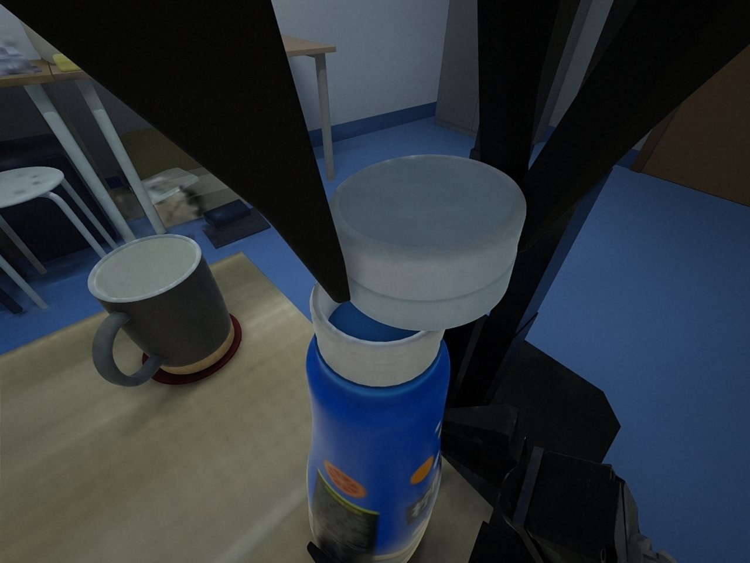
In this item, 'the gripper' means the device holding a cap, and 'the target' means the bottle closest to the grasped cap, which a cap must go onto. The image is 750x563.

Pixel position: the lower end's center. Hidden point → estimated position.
[421, 265]

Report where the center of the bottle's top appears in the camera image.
[379, 292]

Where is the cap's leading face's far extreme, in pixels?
[422, 219]

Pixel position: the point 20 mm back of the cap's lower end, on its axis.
[422, 193]

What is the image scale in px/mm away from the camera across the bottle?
2.8

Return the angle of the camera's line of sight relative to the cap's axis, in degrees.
48°

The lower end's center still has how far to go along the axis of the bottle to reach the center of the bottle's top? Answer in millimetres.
5.3 mm

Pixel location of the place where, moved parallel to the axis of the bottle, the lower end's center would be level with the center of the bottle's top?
[419, 281]

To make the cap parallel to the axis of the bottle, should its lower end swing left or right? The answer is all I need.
Left

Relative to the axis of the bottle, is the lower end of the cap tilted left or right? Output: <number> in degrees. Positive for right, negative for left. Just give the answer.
+6

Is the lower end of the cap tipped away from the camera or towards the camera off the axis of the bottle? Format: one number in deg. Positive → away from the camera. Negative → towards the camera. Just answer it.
+2

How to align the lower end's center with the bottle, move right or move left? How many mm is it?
Left, 9.9 mm

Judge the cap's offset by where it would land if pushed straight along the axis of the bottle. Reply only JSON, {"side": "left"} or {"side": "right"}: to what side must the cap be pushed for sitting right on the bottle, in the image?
{"side": "left"}

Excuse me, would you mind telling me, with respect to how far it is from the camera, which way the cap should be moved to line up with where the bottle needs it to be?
Nearer the camera

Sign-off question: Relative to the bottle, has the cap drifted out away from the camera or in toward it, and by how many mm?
Out away from the camera, 5.4 mm
